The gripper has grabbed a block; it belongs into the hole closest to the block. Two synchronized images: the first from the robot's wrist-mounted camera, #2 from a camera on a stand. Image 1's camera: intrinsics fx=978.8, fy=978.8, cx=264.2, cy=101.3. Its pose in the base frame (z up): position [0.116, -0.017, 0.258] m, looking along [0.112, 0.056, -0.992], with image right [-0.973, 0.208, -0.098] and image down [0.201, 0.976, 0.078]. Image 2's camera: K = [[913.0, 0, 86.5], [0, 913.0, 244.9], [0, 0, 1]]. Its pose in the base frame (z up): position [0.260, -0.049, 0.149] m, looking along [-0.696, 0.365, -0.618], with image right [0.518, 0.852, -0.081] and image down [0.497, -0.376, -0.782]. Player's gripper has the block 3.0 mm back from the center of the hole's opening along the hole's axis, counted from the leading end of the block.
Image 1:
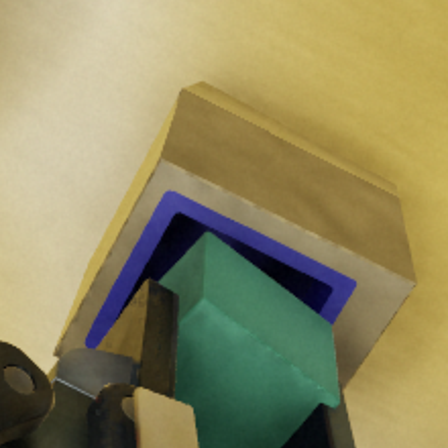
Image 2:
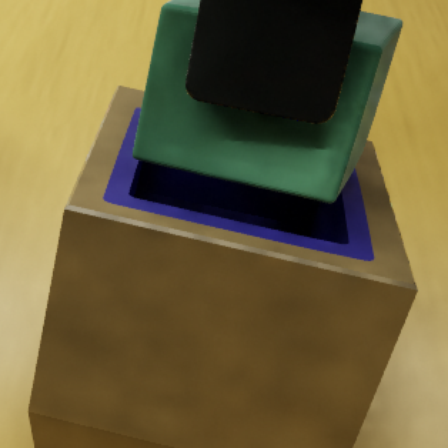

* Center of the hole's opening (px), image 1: (219, 315)
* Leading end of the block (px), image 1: (220, 330)
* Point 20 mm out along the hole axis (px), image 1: (211, 374)
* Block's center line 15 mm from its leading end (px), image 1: (220, 375)
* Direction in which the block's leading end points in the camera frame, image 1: [-0.05, -0.35, 0.93]
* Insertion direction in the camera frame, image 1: [0.03, -0.36, 0.93]
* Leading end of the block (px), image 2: (253, 157)
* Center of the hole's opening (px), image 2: (241, 174)
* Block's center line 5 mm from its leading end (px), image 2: (259, 130)
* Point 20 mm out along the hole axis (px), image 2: (272, 64)
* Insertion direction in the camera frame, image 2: [-0.17, 0.86, 0.49]
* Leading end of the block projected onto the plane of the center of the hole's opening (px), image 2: (248, 173)
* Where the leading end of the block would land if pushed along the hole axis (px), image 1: (221, 322)
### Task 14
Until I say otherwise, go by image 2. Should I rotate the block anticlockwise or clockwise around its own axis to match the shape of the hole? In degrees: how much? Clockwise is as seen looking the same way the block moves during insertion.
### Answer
13.9 degrees anticlockwise
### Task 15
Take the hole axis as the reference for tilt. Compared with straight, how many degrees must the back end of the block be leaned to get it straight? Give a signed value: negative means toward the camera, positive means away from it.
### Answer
-3.7°
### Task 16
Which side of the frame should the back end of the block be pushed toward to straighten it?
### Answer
Right
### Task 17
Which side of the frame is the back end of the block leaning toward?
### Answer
Left
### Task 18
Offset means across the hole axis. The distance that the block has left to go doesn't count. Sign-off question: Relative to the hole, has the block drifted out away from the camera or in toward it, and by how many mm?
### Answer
Out away from the camera, 1.3 mm
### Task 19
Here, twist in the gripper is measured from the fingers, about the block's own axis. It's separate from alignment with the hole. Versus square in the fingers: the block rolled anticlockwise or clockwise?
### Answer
Clockwise
